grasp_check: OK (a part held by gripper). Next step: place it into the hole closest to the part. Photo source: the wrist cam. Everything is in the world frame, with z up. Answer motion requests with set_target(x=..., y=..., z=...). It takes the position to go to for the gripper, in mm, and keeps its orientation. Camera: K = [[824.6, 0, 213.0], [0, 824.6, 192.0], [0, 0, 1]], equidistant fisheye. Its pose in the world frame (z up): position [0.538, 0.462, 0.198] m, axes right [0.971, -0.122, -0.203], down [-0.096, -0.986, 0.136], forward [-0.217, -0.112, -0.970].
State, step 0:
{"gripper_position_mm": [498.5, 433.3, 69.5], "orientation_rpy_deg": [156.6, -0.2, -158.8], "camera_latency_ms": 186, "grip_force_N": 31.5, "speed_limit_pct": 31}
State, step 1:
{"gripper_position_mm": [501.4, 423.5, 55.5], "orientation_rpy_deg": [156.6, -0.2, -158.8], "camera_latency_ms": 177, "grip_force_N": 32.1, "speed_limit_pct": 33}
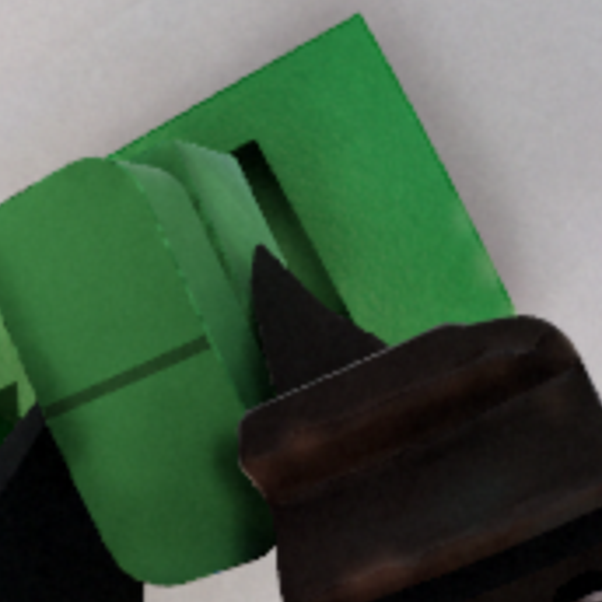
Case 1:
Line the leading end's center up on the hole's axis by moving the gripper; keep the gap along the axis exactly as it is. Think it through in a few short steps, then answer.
Now at [501.4, 423.5, 55.5]
Move by [3.1, 1.1, 0.0]
x: 501.4 + 3.1 = 504.5
y: 423.5 + 1.1 = 424.6
z: 55.5 + 0.0 = 55.5
Answer: set_target(x=504.5, y=424.6, z=55.5)
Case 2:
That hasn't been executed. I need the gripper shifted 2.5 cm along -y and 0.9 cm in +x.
set_target(x=510.4, y=398.5, z=55.5)
